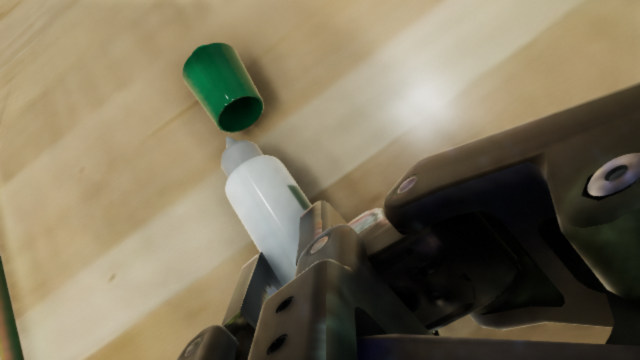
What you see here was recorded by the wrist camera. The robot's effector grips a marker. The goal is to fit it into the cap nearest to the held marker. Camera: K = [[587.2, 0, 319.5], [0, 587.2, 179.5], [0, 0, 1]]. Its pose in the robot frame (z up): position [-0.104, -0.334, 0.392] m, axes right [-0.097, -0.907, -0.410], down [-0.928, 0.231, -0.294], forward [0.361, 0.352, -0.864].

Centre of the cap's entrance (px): [240, 114]
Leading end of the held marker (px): [227, 137]
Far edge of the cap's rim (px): [247, 126]
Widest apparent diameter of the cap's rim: 47 px
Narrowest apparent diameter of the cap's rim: 29 px
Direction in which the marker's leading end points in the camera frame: [-0.52, -0.72, 0.47]
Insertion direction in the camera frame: [-0.49, -0.73, 0.48]
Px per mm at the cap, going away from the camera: 2.2
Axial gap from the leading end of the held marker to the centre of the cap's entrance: 5 mm
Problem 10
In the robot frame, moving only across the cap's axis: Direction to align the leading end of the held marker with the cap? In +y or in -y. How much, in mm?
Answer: -y, 6 mm
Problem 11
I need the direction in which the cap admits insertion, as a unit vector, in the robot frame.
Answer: [0.90, 0.44, 0.00]
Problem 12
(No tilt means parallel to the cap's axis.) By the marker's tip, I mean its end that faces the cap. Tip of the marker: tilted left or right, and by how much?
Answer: Left by 2°
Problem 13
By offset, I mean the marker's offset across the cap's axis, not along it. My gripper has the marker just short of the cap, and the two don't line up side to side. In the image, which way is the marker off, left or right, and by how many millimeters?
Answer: Left, 7 mm
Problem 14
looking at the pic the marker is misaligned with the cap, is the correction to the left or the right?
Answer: to the right
